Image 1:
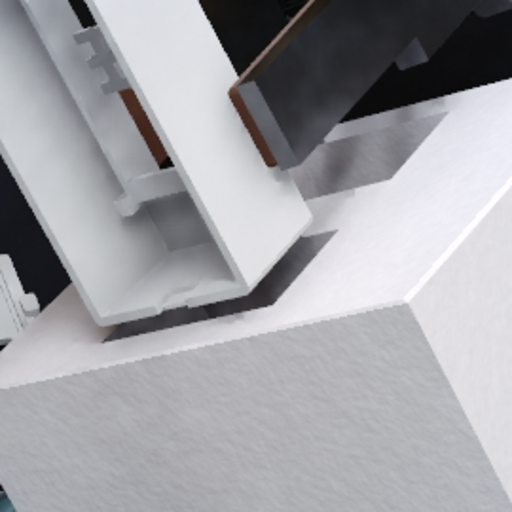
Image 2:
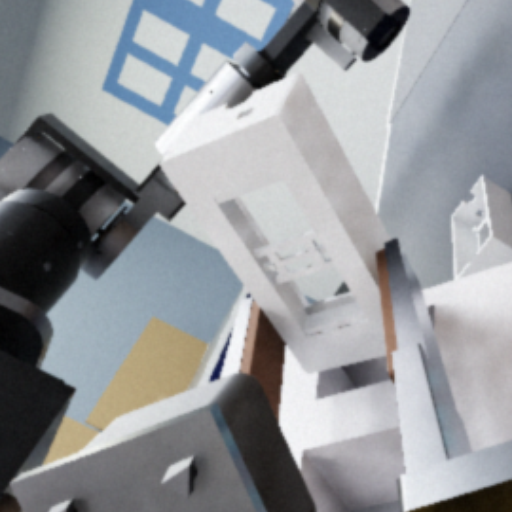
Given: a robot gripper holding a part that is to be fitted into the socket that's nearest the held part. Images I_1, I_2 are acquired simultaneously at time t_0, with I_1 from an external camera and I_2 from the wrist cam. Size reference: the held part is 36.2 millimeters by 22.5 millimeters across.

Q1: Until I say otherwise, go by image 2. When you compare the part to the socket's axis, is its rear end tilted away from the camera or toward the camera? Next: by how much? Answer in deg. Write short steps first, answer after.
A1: Leading end at [363, 334]
50 mm back along its center line: [282, 205]
If it were straight, that would be at [280, 205]
The difference has a component of 0.8 px toward the camera
At about 1.5 px/mm, that's 0.8 / 1.5 = 0.5 mm
Its rear end leans asin(0.5 / 50) = 1° that way, so its leading end points away from the camera
Answer: Toward, 1°
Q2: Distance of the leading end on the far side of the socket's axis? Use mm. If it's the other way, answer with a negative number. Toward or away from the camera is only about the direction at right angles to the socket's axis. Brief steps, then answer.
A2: Image 2: leading end at [363, 334], socket at [374, 351]
Image 1: leading end at [209, 276], socket at [222, 285]
Let g be the gap along the axis, d the offset away from image 2's camera, and s the offset to the right in image 2
s ≈ -0.3 mm
In image 2 it looks 5.9 mm out along the axis: 0.78 g + 0.63 d = 5.9
In image 1 it looks 2.4 mm out along the axis: 0.95 g - 0.28 d + 0.09 s = 2.4
Solving: g = 3.9 mm, d = 4.5 mm
Answer: 4.5
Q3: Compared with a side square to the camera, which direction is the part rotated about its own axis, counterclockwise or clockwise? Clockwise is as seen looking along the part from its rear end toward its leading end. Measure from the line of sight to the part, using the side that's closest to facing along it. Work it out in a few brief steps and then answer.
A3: Across its leading end, its midline runs from [310, 348] to [419, 320]
Square to the camera, that would run from [311, 367] to [413, 302]
So it's rolled about 28° clockwise
Answer: Clockwise
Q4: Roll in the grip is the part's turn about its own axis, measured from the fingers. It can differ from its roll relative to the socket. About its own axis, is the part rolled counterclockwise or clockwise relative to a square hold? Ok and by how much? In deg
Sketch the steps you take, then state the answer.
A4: Across its leading end, its midline runs from [310, 348] to [419, 320]
Square in the fingers, that would run from [309, 355] to [418, 313]
So it's rolled about 9° clockwise
Answer: Clockwise, 9°
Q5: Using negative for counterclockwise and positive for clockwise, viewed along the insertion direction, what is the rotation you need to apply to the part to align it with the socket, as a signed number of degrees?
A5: -2°
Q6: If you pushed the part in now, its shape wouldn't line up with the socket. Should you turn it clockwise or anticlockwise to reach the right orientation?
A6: Turn it anticlockwise.
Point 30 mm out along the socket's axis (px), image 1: [140, 134]
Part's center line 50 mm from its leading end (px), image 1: [68, 18]
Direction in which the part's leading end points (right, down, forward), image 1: [0.45, 0.83, 0.31]
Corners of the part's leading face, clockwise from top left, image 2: [316, 322], [420, 294], [418, 349], [304, 376]
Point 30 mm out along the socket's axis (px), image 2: [328, 278]
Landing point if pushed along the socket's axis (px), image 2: [368, 343]
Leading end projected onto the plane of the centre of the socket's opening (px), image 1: [220, 295]
